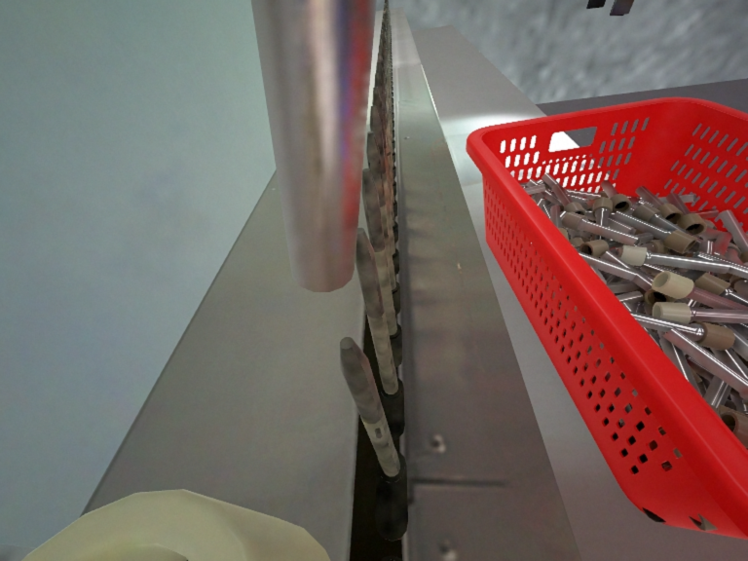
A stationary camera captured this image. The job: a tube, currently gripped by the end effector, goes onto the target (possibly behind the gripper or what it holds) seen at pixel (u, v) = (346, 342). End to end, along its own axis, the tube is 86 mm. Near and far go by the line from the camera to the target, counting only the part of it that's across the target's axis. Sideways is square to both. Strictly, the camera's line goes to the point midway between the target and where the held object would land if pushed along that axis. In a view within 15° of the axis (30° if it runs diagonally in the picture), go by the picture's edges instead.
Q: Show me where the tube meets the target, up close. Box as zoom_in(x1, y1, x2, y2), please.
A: zoom_in(110, 120, 400, 410)
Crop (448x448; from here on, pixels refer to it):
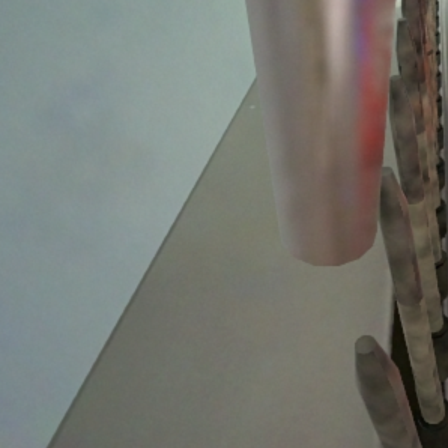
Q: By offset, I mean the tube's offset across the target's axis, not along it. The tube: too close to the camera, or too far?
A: Too close
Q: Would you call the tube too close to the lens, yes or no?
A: Yes
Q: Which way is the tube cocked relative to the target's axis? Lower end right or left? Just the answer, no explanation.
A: Left
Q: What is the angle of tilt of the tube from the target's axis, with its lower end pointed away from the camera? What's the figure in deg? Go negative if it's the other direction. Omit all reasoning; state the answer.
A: 7
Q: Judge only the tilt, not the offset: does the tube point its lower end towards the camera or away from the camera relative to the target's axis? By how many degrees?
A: Away, 7°
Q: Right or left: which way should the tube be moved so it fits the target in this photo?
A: left
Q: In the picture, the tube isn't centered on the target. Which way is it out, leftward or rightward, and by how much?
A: Rightward, 1 mm
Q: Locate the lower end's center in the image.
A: [328, 229]
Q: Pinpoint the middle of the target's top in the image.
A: [365, 344]
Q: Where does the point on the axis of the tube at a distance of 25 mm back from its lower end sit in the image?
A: [322, 26]
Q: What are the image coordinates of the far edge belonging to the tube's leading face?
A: [318, 197]
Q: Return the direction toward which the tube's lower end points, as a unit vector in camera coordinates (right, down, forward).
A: [-0.11, 0.66, 0.74]
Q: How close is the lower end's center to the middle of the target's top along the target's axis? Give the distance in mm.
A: 31 mm
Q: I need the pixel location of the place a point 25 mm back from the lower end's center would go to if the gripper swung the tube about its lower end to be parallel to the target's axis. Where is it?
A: [256, 23]
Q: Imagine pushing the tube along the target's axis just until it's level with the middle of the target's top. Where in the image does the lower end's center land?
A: [373, 357]
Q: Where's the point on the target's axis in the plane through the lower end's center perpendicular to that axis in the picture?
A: [319, 216]
